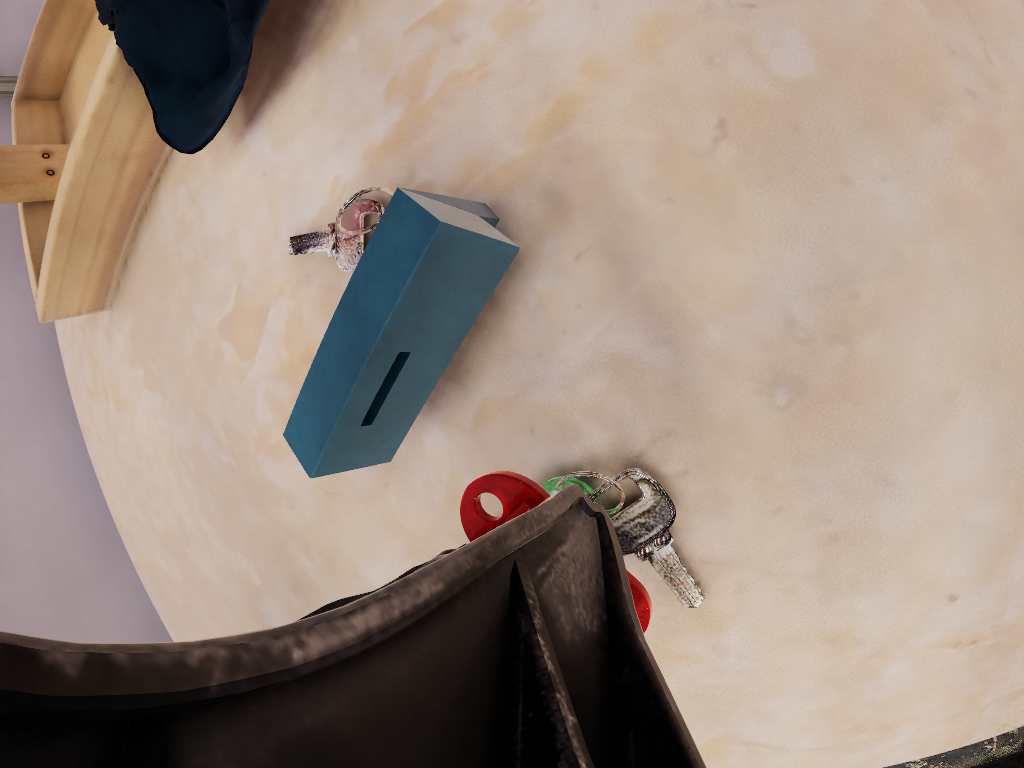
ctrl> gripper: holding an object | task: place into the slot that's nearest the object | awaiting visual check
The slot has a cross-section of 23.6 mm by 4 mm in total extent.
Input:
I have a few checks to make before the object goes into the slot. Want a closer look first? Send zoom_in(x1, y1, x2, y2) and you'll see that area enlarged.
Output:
zoom_in(290, 280, 600, 590)
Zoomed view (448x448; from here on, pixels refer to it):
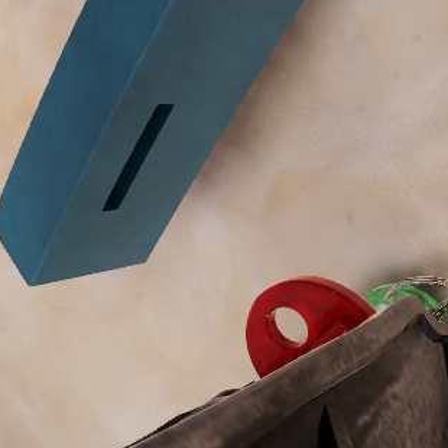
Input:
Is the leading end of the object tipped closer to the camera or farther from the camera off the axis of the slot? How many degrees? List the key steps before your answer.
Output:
Leading end at (260, 294)
10 mm back along its center line: (309, 342)
If it were straight, that would be at (305, 344)
The difference has a component of 3.1 px farther from the camera
At about 1.54 px/mm, that's 3.1 / 1.54 = 2.0 mm
Its rear end leans asin(2.0 / 10) = 12° that way, so its leading end points closer to the camera
Answer: 12° closer
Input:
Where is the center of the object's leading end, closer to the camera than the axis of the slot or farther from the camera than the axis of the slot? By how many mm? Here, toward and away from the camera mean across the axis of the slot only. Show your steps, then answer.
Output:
Leading end at (260, 294), slot at (136, 159)
Gap along the axis ≈ 32.8 mm
Pushed straight in, it lands at (136, 149)
Its miss has a component of 7.7 px closer to the camera
Scale that way ≈ 3.24 px/mm
Offset = 7.7 / 3.24 = 2.4 mm
Answer: 2.4 mm closer
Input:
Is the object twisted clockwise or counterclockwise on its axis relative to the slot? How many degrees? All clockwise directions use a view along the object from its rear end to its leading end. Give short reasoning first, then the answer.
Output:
Across its leading end, its midline runs from (242, 315) to (279, 271)
Matched to the slot, that would run from (242, 315) to (280, 271)
So it's rolled about 2° counterclockwise
Answer: 2° counterclockwise
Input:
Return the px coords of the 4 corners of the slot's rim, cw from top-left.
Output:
(157, 103), (175, 103), (117, 209), (100, 211)
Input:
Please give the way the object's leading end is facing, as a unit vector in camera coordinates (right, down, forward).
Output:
[-0.71, -0.68, 0.19]
